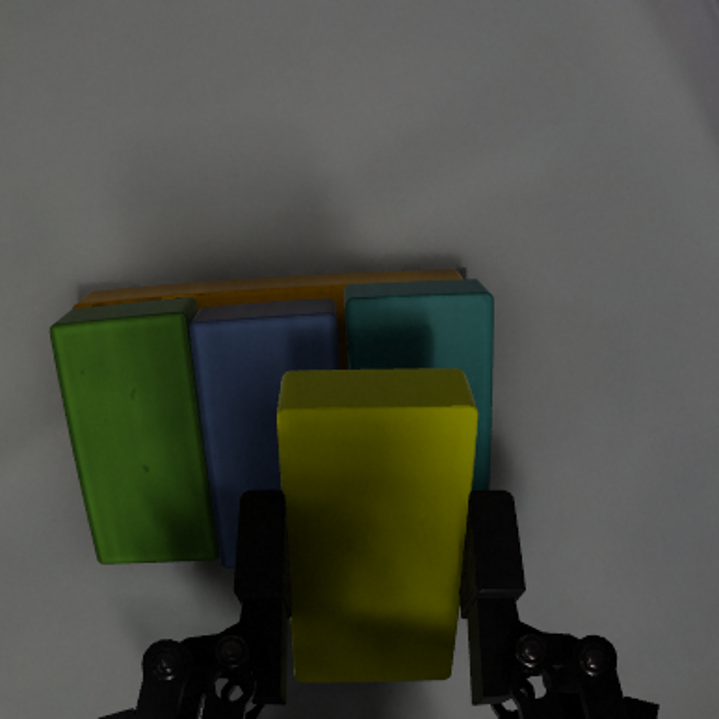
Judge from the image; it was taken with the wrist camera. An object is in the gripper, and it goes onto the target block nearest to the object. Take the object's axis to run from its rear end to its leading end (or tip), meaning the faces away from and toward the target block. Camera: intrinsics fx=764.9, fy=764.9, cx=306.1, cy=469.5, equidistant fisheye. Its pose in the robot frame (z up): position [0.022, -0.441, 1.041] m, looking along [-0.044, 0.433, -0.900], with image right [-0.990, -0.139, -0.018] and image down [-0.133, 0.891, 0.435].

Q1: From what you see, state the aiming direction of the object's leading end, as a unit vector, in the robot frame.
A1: [0.00, -0.11, -0.99]

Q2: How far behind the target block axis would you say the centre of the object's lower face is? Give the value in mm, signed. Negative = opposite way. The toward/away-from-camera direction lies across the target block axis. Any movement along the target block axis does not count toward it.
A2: +0.4

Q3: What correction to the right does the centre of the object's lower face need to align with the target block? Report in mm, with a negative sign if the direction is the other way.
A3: -19.9

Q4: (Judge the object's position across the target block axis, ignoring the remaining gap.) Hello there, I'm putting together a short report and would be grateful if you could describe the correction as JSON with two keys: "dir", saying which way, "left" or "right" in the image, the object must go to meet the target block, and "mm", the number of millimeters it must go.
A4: {"dir": "left", "mm": 19.9}

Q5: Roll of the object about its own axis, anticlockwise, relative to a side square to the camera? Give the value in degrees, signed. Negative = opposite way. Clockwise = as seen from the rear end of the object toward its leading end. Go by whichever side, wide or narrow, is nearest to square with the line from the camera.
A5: -4

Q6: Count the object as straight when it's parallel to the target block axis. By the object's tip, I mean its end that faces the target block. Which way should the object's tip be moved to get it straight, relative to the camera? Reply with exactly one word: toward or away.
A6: away

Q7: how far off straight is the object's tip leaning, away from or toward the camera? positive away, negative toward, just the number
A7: -6°

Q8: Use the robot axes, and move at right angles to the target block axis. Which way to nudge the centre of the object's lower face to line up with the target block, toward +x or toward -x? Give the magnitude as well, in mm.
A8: +x, 19.8 mm

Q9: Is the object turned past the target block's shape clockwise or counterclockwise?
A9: clockwise

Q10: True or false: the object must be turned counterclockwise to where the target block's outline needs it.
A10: True

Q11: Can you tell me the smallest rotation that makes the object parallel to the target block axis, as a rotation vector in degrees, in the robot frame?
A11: [6, 0, 0]

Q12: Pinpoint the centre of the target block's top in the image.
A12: (274, 451)

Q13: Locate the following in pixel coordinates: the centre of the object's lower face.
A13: (373, 516)

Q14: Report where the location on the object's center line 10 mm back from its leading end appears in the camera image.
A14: (375, 549)

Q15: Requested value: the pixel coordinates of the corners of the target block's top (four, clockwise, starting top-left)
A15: (186, 321), (337, 311), (351, 564), (220, 570)

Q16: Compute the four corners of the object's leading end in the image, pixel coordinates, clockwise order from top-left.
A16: (281, 369), (465, 367), (443, 631), (297, 634)

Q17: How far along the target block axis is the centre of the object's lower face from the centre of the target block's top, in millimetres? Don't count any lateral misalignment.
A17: 28.0 mm

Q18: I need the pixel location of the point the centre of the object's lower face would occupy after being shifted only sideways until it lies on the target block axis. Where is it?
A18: (265, 513)

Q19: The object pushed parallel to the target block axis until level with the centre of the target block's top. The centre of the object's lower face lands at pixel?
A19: (365, 453)

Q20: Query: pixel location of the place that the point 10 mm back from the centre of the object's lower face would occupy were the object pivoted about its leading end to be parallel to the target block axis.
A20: (376, 544)

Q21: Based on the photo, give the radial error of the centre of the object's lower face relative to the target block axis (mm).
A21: 19.9 mm
